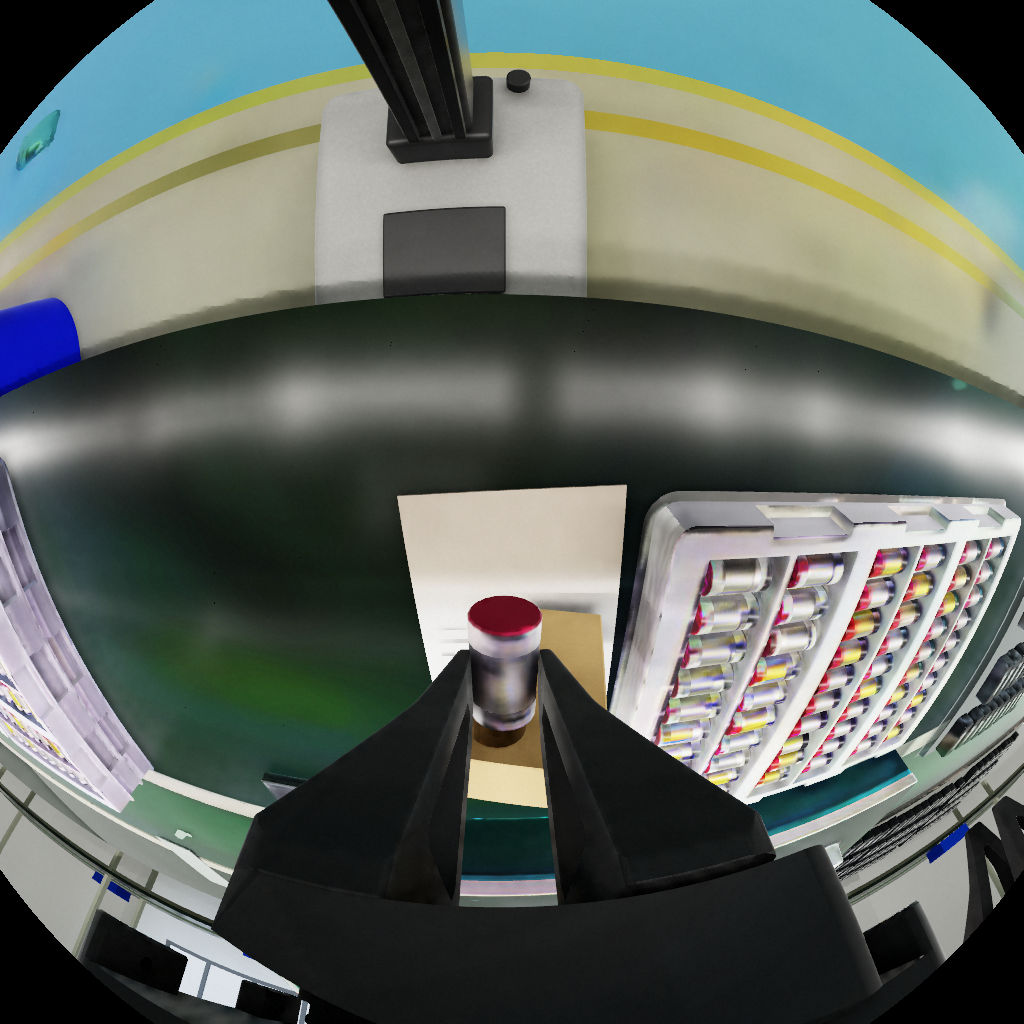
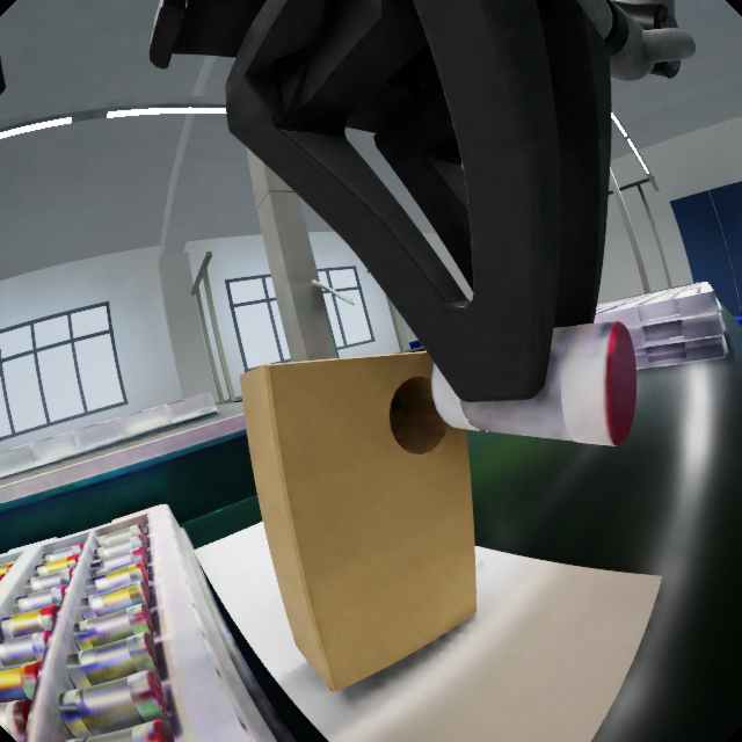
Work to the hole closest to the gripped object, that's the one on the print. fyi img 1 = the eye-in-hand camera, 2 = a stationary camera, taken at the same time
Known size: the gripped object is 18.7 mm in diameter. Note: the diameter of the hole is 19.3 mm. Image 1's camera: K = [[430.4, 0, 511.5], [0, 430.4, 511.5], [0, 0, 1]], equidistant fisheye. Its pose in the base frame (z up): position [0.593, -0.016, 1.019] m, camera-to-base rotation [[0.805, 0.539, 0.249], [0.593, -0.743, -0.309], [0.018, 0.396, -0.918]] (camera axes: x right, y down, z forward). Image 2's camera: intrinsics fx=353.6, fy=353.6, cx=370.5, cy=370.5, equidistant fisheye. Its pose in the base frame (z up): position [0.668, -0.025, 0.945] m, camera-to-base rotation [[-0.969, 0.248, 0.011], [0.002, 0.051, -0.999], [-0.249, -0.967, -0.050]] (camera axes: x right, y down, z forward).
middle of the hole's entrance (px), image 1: (496, 724)
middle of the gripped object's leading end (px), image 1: (502, 709)
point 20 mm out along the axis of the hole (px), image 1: (498, 684)
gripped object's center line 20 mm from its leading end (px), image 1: (503, 656)
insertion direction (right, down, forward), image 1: [-0.05, 0.92, 0.40]
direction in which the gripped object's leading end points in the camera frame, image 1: [-0.03, 0.95, 0.31]
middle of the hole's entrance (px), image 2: (421, 415)
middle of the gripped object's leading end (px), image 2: (461, 382)
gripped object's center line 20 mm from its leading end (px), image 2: (548, 383)
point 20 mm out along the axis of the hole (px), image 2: (483, 415)
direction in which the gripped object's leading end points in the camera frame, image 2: [-0.57, 0.01, 0.82]
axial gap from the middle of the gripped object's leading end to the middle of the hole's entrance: 17 mm
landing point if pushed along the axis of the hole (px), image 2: (409, 387)
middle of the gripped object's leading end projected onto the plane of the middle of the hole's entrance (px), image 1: (500, 742)
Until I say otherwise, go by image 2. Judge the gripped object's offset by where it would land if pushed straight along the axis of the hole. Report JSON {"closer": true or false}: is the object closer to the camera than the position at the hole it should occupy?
{"closer": true}
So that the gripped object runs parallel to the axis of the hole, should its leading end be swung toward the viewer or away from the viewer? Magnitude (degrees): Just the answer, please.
2° away
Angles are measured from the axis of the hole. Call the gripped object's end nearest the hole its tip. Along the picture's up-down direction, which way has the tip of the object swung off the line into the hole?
Upward
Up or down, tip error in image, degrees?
Up 5°
